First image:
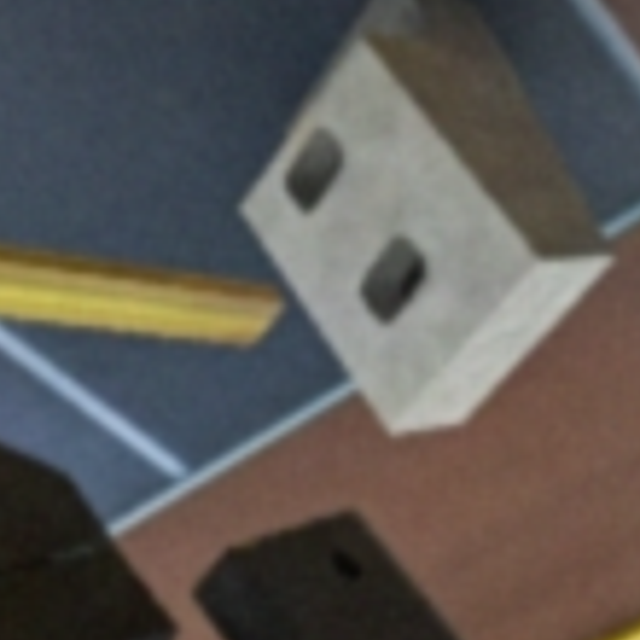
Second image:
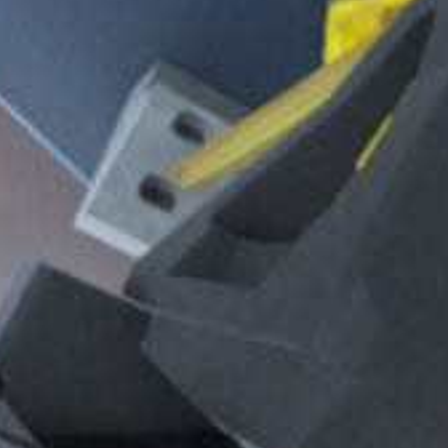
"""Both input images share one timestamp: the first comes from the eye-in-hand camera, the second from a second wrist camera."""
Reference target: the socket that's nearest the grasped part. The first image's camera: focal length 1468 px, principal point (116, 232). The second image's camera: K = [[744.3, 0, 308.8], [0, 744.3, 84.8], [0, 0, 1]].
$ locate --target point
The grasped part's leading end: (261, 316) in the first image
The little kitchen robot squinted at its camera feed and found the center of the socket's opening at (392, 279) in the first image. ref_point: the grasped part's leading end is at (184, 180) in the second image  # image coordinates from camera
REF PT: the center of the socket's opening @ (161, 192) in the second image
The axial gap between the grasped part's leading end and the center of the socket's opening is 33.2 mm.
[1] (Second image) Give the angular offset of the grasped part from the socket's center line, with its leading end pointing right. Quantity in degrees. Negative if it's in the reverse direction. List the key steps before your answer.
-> Leading end at (184, 180)
50 mm back along its center line: (273, 123)
If it were straight, that would be at (248, 131)
The difference has a component of 25.5 px right
At about 3.79 px/mm, that's 25.5 / 3.79 = 6.7 mm
Its tail end leans asin(6.7 / 50) = 8° that way, so its leading end points left
Final answer: -8

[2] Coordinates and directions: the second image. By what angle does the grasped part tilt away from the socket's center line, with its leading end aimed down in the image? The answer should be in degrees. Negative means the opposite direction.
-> 4

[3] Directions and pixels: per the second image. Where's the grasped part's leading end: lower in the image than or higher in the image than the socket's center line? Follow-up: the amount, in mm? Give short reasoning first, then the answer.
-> Leading end at (184, 180), socket at (161, 192)
Gap along the axis ≈ 33.2 mm
Pushed straight in, it lands at (152, 204)
Its miss has a component of 12.2 px down in the image
Scale that way ≈ 2.93 px/mm
Offset = 12.2 / 2.93 = 4.2 mm
Final answer: 4.2 mm lower
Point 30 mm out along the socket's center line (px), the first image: (264, 287)
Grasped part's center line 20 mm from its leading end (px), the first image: (161, 303)
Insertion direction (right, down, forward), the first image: [0.79, -0.02, 0.61]
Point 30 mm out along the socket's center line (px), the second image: (190, 170)
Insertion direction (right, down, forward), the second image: [-0.45, 0.34, 0.82]
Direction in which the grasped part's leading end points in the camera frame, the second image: [-0.57, 0.38, 0.73]
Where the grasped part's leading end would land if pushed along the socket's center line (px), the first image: (405, 305)
